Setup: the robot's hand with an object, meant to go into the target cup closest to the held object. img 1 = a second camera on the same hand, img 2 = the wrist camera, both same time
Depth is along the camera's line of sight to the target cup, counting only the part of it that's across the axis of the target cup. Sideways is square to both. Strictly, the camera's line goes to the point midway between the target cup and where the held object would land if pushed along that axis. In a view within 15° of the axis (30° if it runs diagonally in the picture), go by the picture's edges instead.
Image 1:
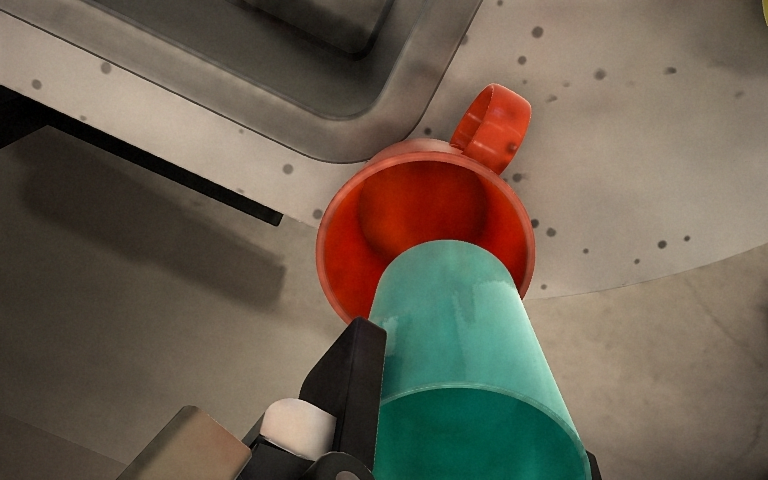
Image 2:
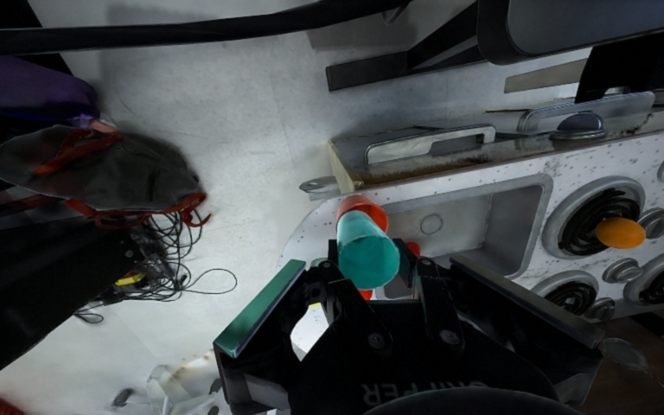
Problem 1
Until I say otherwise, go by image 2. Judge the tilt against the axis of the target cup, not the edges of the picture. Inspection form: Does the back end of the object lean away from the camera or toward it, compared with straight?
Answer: The back end leans 5° toward the camera.
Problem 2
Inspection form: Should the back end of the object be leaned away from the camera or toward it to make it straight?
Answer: The back end should be leaned 5° away from the camera.
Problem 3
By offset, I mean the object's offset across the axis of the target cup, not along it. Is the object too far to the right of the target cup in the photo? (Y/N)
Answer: N
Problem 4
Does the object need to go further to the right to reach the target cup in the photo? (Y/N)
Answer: Y
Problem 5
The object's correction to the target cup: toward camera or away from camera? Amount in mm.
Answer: Away from camera, 7.9 mm.
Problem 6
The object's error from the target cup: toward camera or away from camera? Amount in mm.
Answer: Toward camera, 7.9 mm.
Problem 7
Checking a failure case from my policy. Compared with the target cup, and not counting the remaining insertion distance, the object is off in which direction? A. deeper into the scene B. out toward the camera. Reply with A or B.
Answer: B
